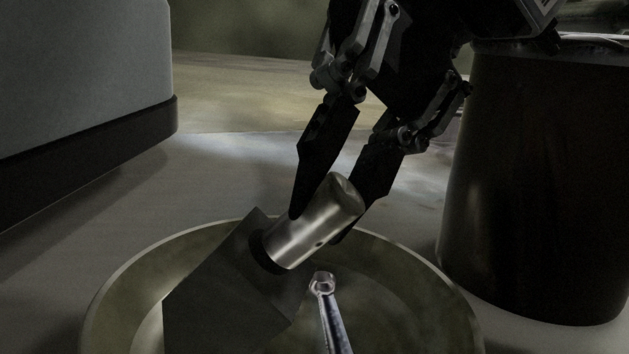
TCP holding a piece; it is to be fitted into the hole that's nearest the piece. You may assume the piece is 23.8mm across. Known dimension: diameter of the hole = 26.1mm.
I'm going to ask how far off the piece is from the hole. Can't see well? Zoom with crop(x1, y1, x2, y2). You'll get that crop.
crop(220, 160, 370, 310)
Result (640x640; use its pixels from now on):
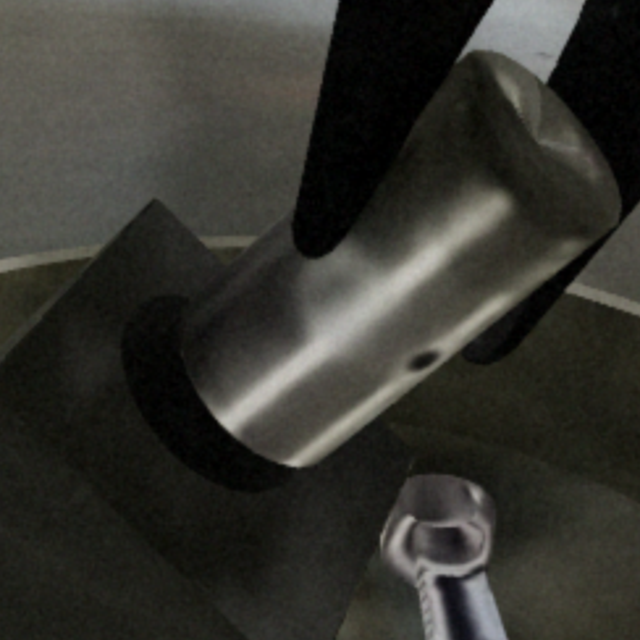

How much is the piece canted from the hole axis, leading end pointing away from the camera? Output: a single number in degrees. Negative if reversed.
-4.8

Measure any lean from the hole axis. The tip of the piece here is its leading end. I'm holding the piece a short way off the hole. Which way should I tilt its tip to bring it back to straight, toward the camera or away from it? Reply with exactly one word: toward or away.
away

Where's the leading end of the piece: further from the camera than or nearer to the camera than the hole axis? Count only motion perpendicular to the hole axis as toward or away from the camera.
further

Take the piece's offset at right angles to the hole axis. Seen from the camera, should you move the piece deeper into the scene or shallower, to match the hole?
Shallower

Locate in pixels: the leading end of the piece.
(252, 381)

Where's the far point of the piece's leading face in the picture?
(290, 347)

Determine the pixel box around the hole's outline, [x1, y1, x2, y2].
[121, 294, 303, 493]

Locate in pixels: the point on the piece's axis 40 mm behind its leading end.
(503, 170)

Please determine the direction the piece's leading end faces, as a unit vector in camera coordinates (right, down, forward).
[-0.70, 0.63, 0.34]

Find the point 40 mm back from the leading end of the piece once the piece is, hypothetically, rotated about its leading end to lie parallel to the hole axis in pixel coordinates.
(492, 175)

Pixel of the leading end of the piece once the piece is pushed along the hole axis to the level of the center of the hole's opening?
(236, 395)

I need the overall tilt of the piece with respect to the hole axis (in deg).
4.8°
